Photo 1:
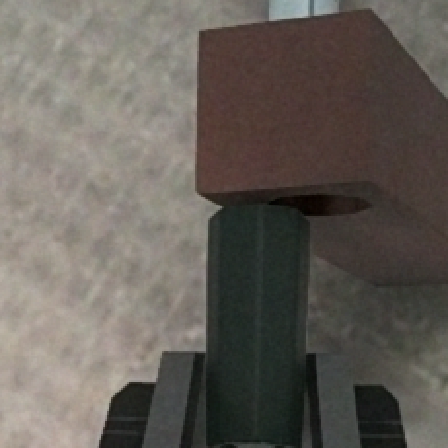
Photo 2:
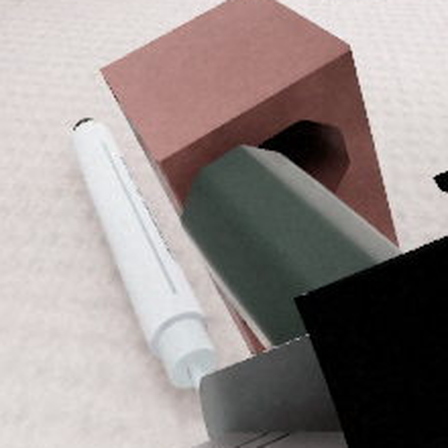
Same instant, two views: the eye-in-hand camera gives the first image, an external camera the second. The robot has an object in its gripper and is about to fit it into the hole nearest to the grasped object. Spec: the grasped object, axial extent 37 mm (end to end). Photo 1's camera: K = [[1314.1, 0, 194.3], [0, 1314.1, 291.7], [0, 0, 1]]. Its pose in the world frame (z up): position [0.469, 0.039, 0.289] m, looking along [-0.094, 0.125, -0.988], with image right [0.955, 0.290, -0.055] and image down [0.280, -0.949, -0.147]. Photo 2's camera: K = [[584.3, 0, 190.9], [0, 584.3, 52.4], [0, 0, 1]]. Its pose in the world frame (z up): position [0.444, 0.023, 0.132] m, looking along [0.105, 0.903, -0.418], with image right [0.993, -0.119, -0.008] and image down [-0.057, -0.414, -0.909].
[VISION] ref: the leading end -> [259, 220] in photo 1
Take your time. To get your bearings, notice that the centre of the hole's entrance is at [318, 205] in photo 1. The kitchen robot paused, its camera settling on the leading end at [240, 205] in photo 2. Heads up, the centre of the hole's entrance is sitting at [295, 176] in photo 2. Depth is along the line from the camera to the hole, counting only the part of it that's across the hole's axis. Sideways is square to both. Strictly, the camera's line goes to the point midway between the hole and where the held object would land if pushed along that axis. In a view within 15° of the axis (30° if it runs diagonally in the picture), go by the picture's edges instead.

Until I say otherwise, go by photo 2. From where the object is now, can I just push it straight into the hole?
No. Swing the object's rear end 4.8° left and 7.8° away from the camera, pivoting on its leading end. Shift the object 7.6 mm right and 5.5 mm away from the camera. Then guide it straight in.
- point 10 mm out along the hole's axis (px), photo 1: [318, 268]
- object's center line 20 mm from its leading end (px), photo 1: [256, 342]
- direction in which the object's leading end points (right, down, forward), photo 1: [0.03, -0.95, 0.30]
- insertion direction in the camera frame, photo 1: [0.02, -0.99, 0.15]
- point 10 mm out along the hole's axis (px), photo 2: [341, 224]
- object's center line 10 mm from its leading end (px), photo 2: [282, 248]
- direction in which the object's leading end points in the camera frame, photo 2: [-0.37, -0.23, 0.90]
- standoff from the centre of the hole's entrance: 2.5 mm
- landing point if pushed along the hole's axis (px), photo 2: [231, 193]
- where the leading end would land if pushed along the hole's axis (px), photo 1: [259, 204]
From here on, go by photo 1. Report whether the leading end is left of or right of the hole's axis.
left
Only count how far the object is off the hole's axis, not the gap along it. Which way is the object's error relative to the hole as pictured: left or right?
Left
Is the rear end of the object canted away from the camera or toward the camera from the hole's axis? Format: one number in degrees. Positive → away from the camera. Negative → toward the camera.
-9.2
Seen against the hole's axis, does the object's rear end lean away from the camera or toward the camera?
toward
